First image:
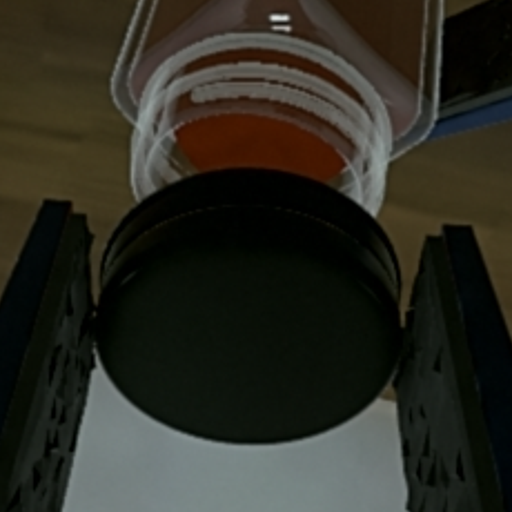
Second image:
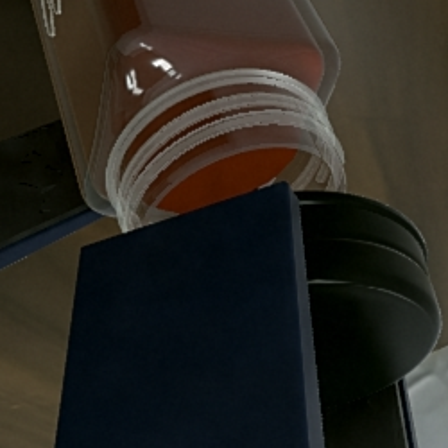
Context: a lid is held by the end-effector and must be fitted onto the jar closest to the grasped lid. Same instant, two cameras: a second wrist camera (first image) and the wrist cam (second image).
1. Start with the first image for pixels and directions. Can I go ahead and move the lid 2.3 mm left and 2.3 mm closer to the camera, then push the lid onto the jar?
Not yet. Swing the lid's rear end 5° left and 11° farther from the camera, pivoting on its leading end. Then make that move, and guide it straight on.
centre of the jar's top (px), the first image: (250, 198)
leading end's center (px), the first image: (248, 287)
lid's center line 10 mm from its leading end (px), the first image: (246, 339)
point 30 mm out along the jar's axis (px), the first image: (214, 370)
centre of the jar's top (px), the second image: (243, 222)
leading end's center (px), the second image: (283, 283)
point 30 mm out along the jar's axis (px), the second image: (310, 389)
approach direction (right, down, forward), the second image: [-0.30, -0.82, 0.48]
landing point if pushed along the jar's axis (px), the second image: (252, 209)
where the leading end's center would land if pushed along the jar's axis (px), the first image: (263, 211)

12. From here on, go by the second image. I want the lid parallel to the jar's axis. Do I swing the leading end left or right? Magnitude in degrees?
11° left

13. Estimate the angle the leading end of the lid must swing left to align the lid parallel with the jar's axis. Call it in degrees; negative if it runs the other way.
11

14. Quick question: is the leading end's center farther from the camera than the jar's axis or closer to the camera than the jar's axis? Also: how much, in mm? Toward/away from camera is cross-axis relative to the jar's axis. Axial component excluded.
2.5 mm closer

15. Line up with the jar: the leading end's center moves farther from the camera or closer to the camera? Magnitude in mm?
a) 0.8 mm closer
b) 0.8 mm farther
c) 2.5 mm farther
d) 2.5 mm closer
c
